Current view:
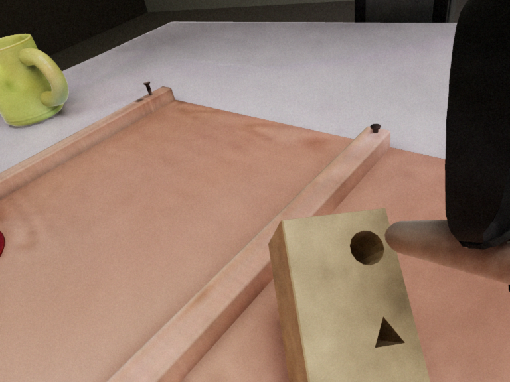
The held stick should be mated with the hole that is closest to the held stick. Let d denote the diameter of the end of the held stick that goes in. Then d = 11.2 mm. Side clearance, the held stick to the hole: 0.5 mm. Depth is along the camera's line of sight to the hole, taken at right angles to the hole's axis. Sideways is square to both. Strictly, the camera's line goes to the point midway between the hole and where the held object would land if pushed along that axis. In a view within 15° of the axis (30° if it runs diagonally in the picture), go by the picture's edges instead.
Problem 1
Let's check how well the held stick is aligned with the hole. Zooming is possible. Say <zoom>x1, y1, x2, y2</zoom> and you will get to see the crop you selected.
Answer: <zoom>320, 140, 500, 320</zoom>
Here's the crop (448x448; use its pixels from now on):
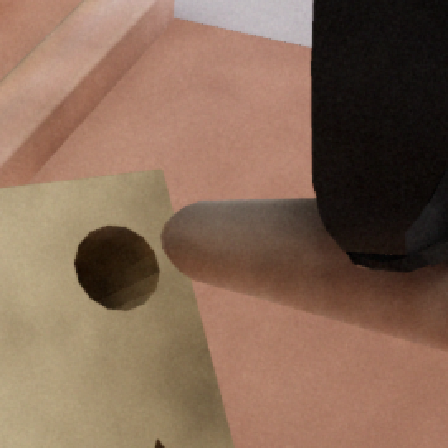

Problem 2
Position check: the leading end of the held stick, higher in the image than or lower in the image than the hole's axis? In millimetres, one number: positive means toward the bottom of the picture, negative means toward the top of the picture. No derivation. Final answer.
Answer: 0.9

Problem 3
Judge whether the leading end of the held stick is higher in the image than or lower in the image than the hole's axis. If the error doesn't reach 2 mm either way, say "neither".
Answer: neither

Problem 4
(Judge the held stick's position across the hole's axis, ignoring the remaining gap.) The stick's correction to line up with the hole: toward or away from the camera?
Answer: Away

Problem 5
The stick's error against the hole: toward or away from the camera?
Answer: Toward

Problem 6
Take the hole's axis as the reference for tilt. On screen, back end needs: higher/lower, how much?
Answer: Higher, 16°

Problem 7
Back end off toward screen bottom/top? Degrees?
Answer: Toward screen bottom, 16°
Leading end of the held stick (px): x=187, y=239
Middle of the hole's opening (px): x=117, y=267
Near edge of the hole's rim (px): x=80, y=286
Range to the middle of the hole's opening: 14.0 cm
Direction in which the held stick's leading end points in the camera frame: [-0.12, 0.06, 0.99]
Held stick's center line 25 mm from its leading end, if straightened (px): x=306, y=177
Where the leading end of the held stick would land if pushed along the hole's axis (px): x=107, y=280
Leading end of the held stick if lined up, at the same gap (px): x=198, y=223
